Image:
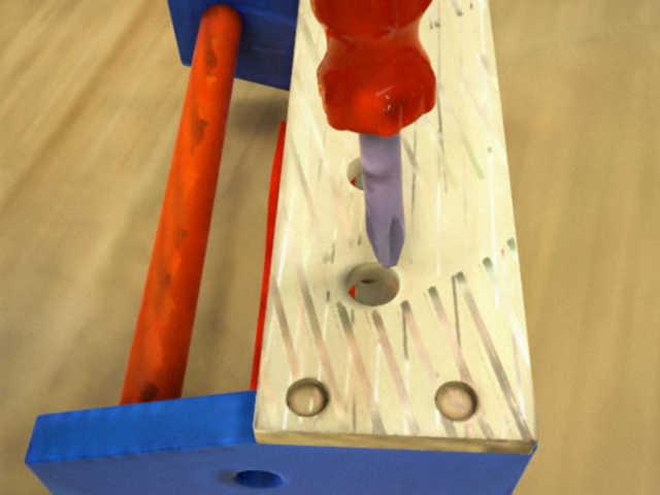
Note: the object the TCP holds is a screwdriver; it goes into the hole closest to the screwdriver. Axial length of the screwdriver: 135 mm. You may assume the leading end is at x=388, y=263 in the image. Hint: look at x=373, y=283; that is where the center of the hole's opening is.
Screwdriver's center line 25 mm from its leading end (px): x=383, y=198
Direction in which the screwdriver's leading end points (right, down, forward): [0.10, 0.65, 0.75]
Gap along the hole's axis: 9 mm
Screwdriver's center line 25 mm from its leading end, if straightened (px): x=393, y=205
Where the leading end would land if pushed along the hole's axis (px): x=386, y=282

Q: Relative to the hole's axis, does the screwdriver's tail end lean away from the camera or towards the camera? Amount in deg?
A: 5 degrees away

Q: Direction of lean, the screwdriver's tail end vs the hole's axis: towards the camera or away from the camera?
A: Away

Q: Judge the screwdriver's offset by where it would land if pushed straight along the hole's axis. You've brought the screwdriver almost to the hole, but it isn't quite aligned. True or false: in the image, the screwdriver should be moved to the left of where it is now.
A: True

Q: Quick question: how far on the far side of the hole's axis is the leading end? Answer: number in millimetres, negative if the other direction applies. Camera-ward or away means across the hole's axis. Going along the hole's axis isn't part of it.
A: 0

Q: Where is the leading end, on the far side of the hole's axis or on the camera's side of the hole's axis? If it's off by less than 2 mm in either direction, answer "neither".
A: neither
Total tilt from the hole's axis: 7 degrees
